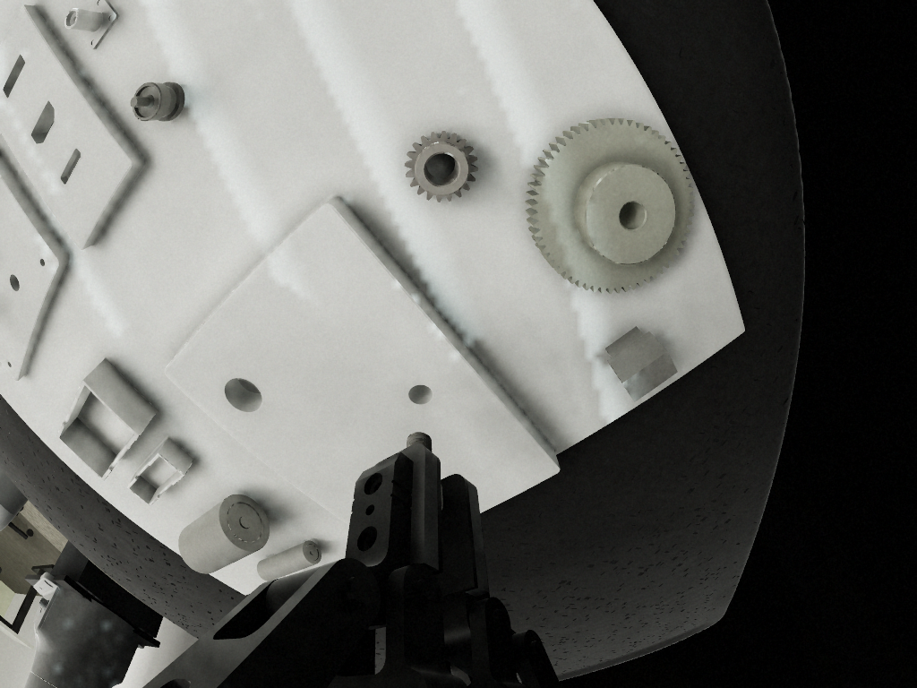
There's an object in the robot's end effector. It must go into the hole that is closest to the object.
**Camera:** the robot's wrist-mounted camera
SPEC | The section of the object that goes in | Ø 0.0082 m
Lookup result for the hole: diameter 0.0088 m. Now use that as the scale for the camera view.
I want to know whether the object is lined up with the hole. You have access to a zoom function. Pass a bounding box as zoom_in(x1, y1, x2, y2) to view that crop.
zoom_in(370, 360, 470, 460)
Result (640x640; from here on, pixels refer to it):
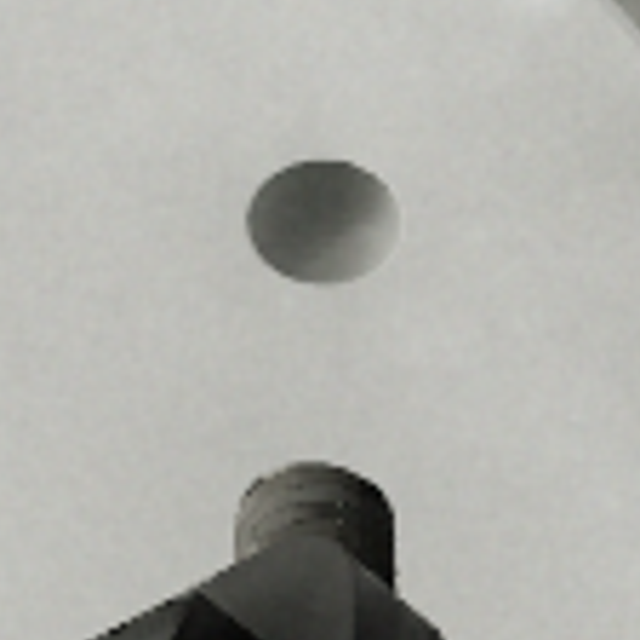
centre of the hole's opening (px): (324, 224)
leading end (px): (314, 514)
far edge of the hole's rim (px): (323, 285)
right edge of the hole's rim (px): (401, 226)
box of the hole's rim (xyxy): [249, 161, 400, 285]
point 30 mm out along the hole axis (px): (318, 574)
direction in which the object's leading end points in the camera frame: [-0.08, -0.51, 0.86]
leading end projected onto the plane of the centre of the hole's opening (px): (320, 225)
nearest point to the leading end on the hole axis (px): (319, 514)
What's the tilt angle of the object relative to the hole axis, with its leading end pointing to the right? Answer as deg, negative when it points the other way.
-1.2
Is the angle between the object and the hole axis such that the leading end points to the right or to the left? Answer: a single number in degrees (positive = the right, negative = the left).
-1.2
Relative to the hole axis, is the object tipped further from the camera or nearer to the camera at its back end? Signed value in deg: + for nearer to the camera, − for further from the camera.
-1.6
